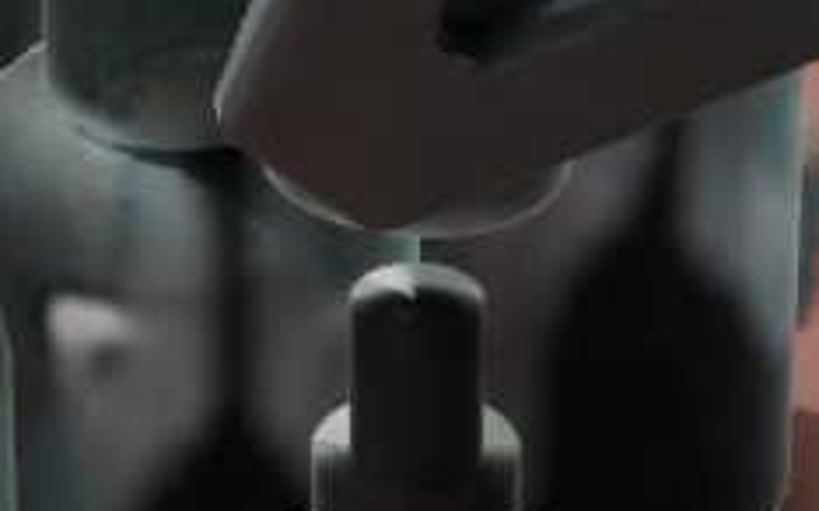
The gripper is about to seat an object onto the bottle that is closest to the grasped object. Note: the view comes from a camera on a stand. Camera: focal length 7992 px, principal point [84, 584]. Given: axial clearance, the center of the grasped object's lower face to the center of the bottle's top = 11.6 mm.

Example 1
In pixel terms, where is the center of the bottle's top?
[416, 300]
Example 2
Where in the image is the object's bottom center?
[413, 156]
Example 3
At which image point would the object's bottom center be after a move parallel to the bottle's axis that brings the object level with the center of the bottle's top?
[412, 303]
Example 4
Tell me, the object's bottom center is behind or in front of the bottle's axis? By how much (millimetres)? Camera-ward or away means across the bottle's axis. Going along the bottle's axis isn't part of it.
0 mm
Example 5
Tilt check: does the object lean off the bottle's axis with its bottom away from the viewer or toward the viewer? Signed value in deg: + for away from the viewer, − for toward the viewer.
-1
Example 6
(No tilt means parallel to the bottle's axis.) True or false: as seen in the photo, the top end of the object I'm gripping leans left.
False
